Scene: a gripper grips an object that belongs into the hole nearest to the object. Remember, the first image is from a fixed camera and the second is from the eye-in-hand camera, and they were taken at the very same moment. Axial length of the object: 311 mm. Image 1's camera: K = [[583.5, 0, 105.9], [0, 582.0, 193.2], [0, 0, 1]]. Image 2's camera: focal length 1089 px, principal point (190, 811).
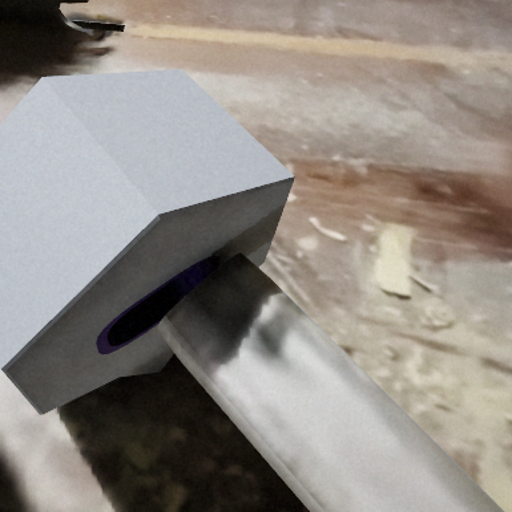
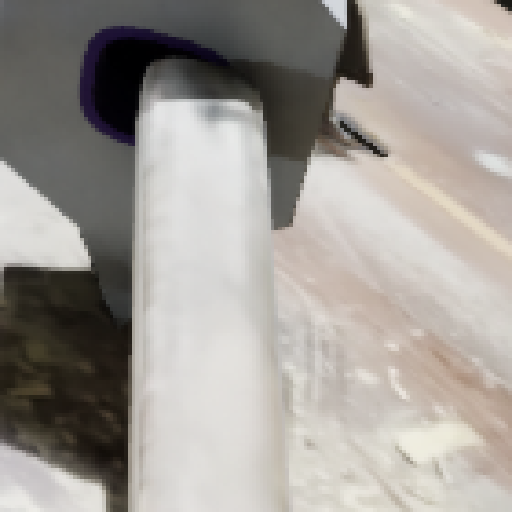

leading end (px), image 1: (197, 289)
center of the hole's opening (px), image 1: (160, 305)
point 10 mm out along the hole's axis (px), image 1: (187, 341)
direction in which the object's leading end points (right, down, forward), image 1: [-0.64, -0.68, 0.35]
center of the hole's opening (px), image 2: (159, 95)
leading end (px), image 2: (199, 99)
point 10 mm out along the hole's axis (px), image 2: (155, 116)
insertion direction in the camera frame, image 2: [0.07, -0.83, 0.56]
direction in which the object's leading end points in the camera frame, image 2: [-0.02, -0.89, 0.45]
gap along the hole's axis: 0.23 cm
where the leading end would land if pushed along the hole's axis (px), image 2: (199, 94)
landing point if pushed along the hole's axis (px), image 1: (190, 281)

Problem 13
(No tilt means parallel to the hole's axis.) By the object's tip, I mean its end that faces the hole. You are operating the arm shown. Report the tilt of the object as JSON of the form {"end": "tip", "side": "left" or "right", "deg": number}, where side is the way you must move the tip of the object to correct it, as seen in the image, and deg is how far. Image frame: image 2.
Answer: {"end": "tip", "side": "right", "deg": 6}

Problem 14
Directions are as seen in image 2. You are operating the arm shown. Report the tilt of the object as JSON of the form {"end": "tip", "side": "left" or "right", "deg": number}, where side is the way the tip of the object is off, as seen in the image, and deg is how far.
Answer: {"end": "tip", "side": "left", "deg": 6}

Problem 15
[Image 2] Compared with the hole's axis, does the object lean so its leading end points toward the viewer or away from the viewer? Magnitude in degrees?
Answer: toward, 7°

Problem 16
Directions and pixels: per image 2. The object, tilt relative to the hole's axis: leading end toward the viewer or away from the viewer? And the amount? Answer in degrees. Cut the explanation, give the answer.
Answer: toward, 7°

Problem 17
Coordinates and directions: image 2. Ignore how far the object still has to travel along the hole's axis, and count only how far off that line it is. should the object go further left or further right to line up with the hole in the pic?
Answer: further left

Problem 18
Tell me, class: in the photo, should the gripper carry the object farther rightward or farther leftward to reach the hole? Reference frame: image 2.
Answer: It should carry it farther leftward.

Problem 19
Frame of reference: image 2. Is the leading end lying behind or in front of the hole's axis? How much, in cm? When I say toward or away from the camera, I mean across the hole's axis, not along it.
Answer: in front, 0.18 cm

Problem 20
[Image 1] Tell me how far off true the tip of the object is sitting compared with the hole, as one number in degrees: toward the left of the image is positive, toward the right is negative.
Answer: 4°

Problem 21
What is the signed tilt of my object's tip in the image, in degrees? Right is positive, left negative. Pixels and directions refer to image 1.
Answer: -4°
